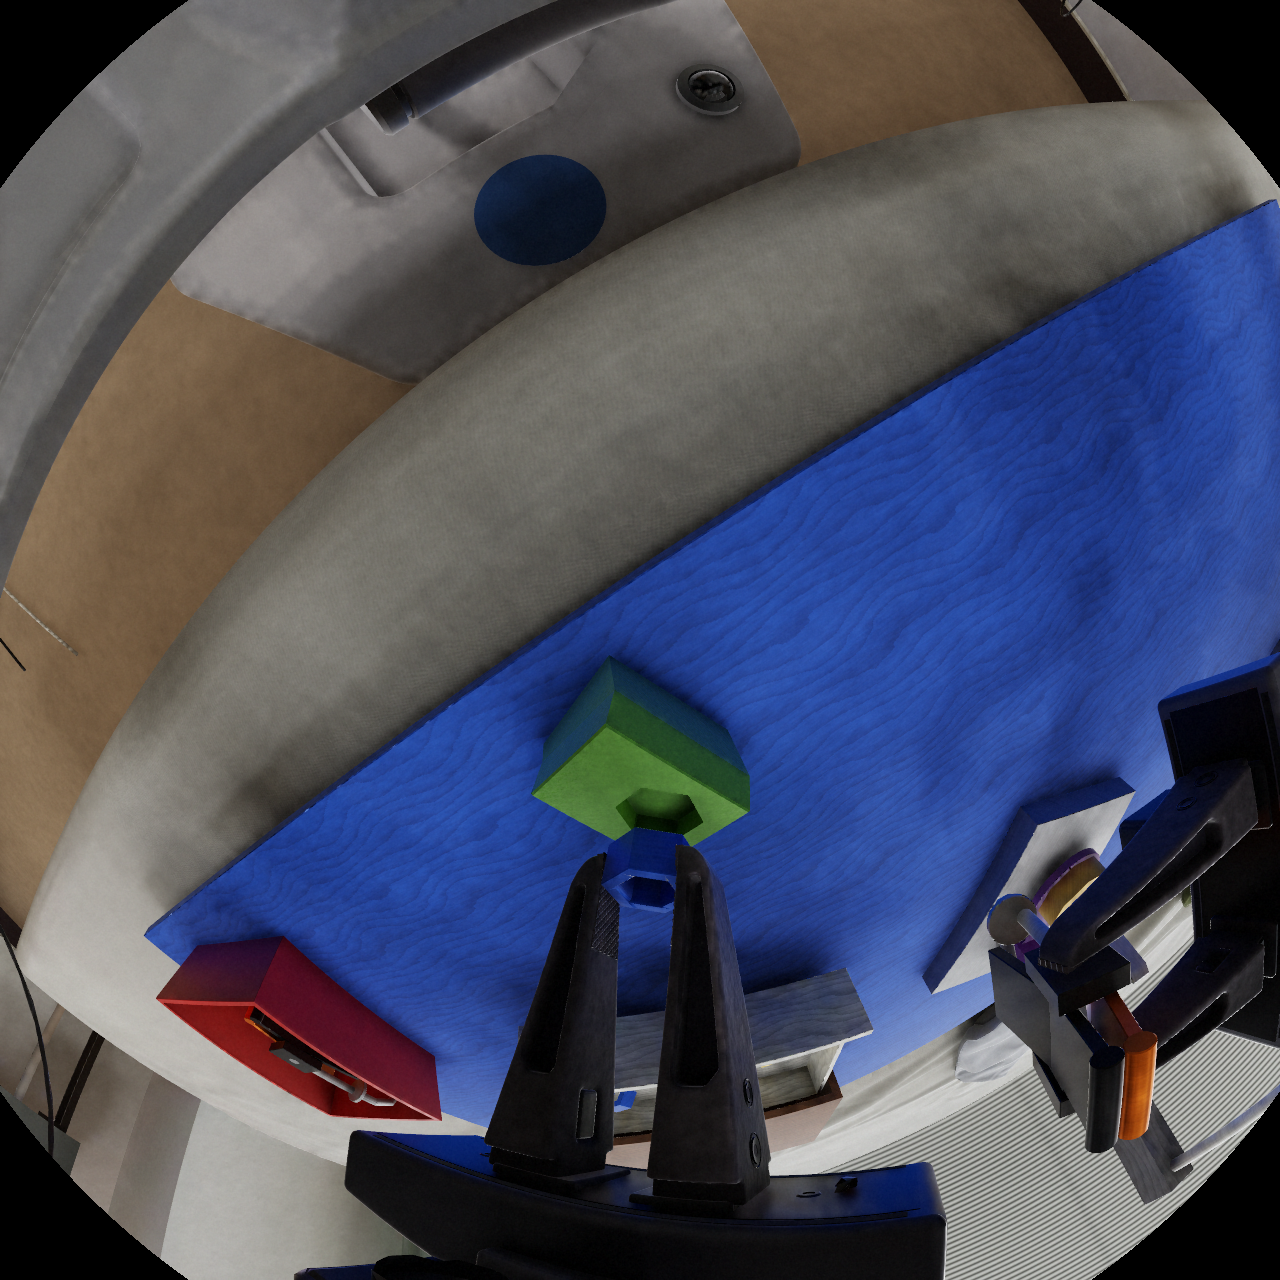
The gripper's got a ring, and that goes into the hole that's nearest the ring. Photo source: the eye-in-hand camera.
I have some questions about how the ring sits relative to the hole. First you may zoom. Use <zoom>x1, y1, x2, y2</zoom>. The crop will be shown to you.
<zoom>500, 670, 760, 930</zoom>
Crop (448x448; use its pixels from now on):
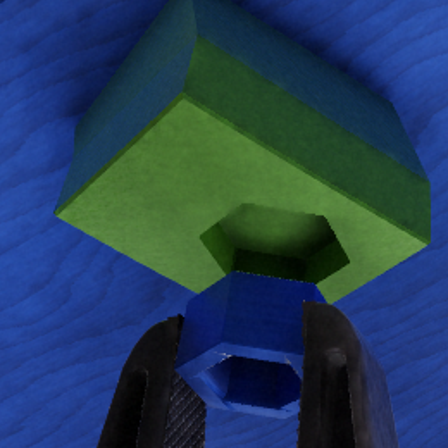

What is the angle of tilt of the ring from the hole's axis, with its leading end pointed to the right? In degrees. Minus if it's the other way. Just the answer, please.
0

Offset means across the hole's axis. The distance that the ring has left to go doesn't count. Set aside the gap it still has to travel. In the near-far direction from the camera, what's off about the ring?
It's too near the camera.
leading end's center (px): (265, 313)
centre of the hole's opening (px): (274, 250)
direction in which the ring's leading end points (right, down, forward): [0.13, -0.56, 0.82]
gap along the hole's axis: 16.8 mm
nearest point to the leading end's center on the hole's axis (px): (262, 336)
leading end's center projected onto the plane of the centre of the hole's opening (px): (277, 225)
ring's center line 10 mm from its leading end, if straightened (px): (256, 371)
